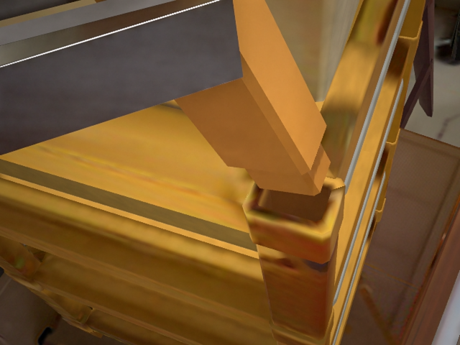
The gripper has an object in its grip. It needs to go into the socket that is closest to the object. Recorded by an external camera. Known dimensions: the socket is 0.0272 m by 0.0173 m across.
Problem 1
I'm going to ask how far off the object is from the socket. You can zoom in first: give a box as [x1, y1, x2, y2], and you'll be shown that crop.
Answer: [160, 40, 400, 280]
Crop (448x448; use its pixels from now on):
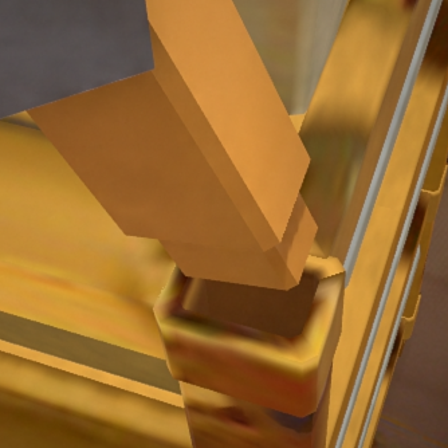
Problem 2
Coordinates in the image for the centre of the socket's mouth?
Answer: [249, 289]
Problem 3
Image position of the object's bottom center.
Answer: [247, 248]
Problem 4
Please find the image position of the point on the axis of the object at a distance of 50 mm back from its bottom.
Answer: [144, 87]
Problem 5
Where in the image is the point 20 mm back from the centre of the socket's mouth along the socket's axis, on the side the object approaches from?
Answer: [244, 238]
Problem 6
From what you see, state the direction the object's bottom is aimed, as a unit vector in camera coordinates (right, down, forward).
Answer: [0.42, 0.52, 0.74]
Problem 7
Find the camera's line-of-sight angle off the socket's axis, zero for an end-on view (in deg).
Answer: 30.2°
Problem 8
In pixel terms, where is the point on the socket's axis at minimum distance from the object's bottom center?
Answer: [245, 248]
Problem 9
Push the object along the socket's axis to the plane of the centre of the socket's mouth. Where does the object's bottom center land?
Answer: [250, 289]
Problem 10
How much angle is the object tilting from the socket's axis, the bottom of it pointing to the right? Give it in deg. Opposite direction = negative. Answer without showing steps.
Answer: 17.0
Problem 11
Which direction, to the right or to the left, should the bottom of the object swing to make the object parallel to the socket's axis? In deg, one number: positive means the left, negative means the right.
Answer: 17.0
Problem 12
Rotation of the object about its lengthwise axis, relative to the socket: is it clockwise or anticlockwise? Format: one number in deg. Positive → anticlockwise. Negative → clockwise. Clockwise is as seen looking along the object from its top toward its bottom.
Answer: -1.1
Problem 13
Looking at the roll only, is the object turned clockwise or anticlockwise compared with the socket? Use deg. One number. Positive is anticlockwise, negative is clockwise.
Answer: -1.1
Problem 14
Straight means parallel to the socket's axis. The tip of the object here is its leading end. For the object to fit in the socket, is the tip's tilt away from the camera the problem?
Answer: No
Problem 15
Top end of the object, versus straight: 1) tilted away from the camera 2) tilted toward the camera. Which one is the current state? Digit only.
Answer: 1
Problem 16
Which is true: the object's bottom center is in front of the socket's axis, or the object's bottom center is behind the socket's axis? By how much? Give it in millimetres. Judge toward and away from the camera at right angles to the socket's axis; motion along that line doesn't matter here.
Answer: 0.0 mm
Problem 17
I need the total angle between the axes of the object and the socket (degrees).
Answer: 17.2°
